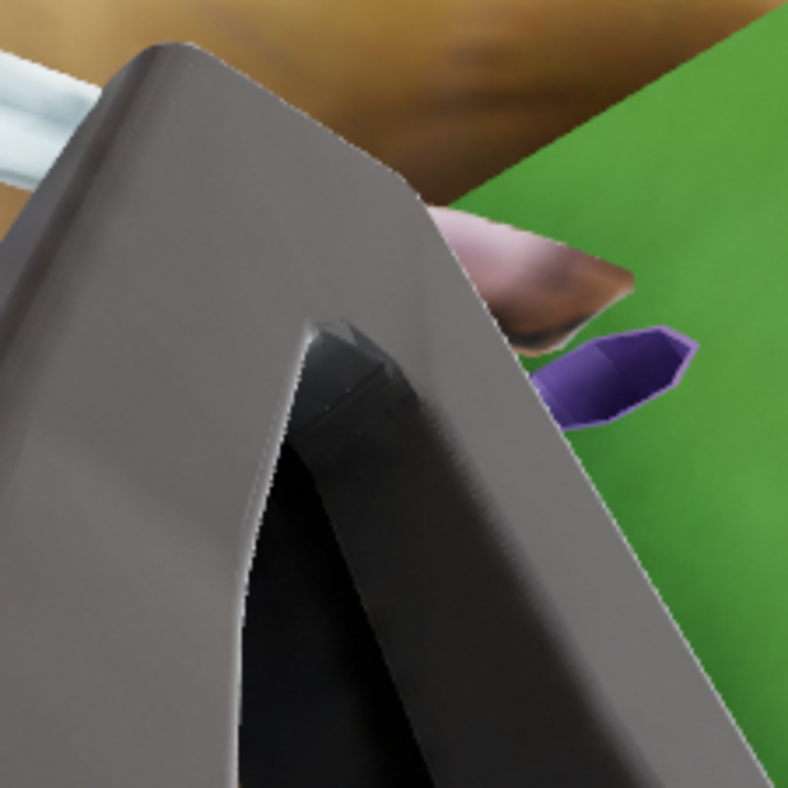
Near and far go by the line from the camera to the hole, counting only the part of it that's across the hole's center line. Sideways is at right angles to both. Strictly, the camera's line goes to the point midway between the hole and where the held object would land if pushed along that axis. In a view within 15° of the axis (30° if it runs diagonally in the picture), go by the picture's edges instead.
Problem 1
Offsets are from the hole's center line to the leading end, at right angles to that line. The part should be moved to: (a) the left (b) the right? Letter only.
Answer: a
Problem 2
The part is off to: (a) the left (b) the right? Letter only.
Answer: b
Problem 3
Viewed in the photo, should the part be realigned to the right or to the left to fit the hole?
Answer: Left
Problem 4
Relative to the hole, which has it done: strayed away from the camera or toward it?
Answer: away
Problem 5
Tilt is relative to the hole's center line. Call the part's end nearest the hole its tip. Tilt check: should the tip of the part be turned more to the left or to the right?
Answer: left
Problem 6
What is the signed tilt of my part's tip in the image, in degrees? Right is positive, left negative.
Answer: 19°
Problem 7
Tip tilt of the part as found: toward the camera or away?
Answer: As found, the tip is tilted 7° away from the camera.
